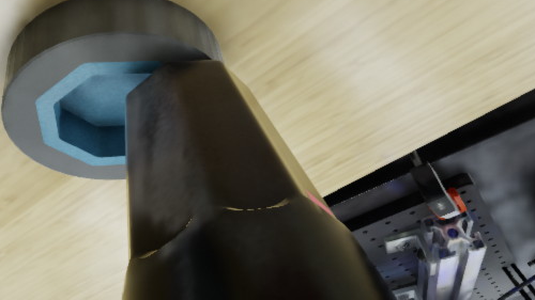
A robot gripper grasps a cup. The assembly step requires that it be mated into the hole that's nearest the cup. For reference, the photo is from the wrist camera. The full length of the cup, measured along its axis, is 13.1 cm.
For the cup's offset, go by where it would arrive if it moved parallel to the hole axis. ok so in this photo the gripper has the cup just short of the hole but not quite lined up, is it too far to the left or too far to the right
too far to the right
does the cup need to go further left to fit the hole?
yes
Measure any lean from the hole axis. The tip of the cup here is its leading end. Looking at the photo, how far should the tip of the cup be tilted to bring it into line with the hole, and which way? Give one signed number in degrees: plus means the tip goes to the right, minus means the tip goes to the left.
4°
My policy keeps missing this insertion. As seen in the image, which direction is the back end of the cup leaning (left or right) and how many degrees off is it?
Right, 4 degrees
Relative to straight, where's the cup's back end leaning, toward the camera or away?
It's leaning toward the camera.
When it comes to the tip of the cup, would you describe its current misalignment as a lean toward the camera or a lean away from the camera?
Away
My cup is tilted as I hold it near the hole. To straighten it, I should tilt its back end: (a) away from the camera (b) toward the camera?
a
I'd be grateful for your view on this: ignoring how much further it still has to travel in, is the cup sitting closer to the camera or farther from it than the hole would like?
closer
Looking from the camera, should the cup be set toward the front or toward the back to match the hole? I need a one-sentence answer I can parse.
It should be set toward the back.
